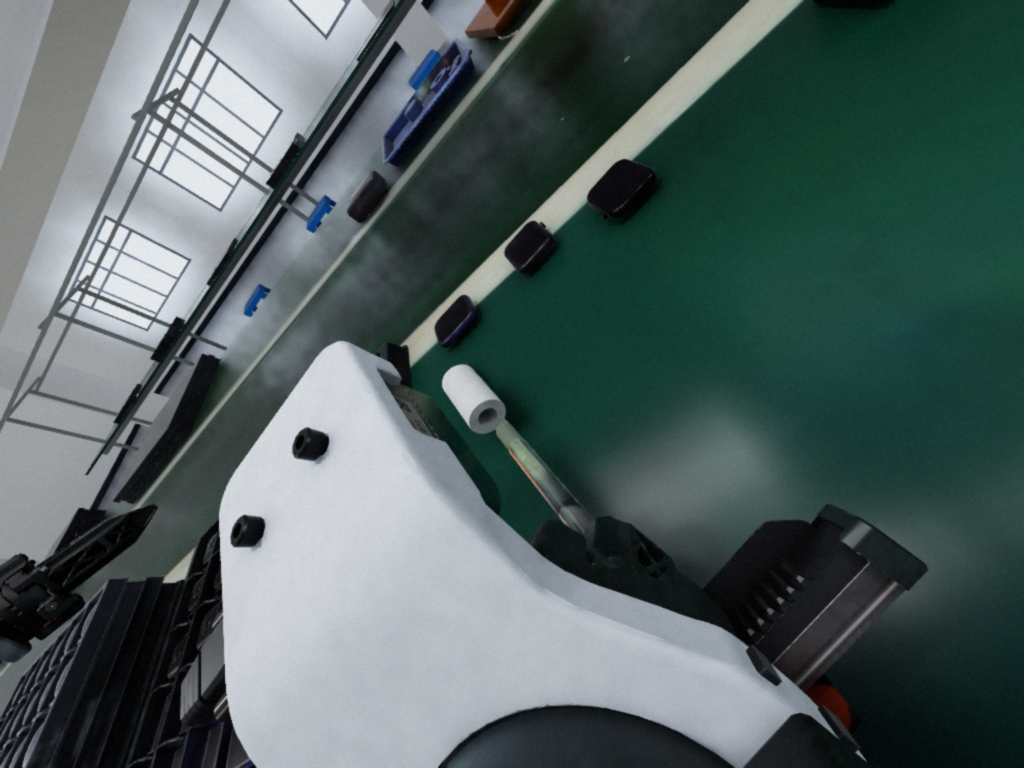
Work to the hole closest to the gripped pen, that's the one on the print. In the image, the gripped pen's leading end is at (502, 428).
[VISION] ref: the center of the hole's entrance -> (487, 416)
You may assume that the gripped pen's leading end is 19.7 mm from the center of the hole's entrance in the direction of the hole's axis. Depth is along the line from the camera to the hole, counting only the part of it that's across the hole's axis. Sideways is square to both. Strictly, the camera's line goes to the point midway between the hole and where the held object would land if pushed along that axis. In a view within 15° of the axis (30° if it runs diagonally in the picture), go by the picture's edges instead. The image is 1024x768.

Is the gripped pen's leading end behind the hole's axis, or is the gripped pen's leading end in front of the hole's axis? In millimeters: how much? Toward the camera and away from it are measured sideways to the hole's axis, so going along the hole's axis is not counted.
4.0 mm in front
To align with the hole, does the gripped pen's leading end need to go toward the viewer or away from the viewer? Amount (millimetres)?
4.0 mm away
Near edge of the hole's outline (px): (482, 410)
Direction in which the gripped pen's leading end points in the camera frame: [-0.47, -0.47, 0.75]
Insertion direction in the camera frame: [-0.47, -0.47, 0.75]
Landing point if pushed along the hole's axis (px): (488, 410)
